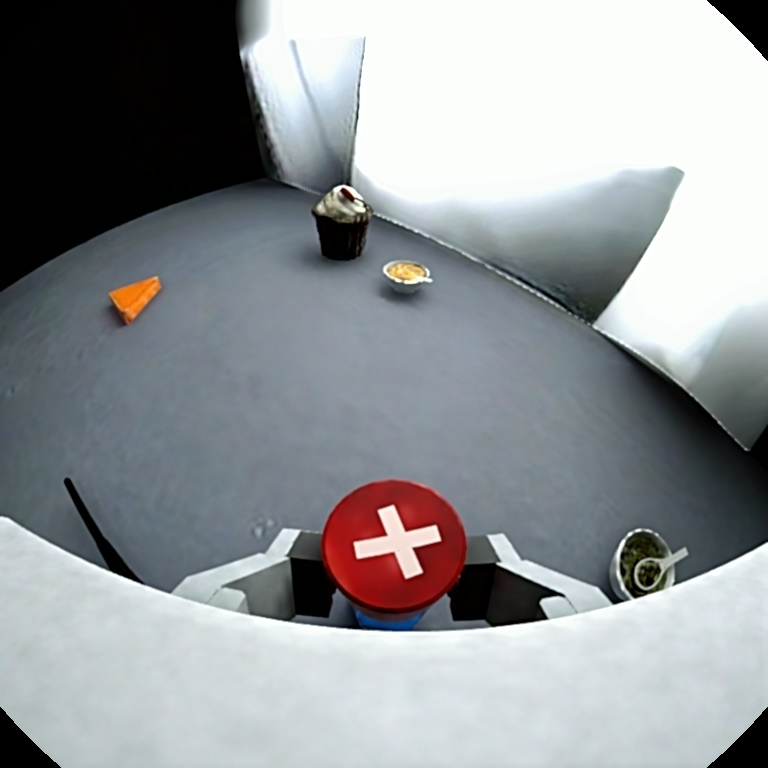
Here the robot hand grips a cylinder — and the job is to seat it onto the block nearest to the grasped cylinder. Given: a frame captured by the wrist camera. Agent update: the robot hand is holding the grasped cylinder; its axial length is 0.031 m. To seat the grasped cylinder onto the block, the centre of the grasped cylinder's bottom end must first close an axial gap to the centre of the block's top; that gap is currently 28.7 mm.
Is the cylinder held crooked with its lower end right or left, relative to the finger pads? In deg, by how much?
0°
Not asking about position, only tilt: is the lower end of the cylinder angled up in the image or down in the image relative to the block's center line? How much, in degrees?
1° down
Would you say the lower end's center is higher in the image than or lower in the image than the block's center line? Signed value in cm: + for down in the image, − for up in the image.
-0.26
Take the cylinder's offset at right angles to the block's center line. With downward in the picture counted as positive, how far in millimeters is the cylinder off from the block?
-2.6 mm
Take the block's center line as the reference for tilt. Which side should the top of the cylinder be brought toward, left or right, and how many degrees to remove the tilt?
Right, 4°
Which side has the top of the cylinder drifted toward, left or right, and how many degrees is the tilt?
Left, 4°
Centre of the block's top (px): (391,593)
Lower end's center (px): (392,571)
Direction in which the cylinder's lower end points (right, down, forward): [0.00, 0.68, 0.73]
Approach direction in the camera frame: [-0.06, 0.67, 0.74]
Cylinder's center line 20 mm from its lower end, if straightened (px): (399,555)
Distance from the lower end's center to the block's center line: 0.34 cm
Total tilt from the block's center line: 4°
